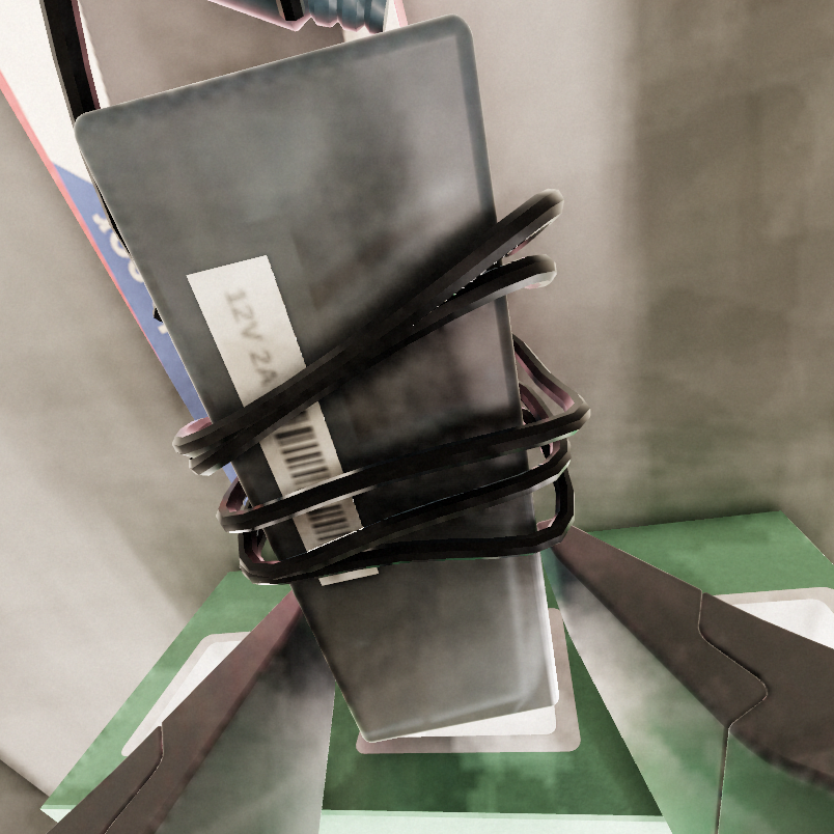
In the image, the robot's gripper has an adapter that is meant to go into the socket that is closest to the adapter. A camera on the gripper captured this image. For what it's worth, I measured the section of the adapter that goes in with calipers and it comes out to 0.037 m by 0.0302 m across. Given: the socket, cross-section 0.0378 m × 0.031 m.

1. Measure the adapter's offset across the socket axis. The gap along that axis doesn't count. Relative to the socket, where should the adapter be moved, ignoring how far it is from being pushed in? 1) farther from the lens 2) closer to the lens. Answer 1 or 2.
1
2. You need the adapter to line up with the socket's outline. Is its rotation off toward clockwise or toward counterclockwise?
It's off toward counterclockwise.
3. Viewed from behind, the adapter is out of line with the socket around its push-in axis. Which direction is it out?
Counterclockwise
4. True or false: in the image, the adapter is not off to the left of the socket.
False
